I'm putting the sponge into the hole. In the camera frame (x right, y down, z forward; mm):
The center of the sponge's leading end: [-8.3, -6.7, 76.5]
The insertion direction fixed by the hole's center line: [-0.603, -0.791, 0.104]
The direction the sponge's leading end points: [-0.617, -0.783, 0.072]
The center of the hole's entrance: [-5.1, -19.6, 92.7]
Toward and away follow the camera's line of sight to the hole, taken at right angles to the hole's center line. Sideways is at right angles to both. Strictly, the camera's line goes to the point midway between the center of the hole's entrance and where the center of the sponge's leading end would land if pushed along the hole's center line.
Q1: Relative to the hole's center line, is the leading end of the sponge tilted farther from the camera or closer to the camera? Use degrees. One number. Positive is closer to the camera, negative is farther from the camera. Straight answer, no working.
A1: 2

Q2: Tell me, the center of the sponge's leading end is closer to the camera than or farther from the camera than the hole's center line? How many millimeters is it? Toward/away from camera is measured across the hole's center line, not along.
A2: Closer, 15.5 mm

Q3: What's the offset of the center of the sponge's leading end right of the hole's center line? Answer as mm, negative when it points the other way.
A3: -9.9

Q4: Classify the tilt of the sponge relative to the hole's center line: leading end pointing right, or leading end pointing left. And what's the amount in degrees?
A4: Left, 1 degree
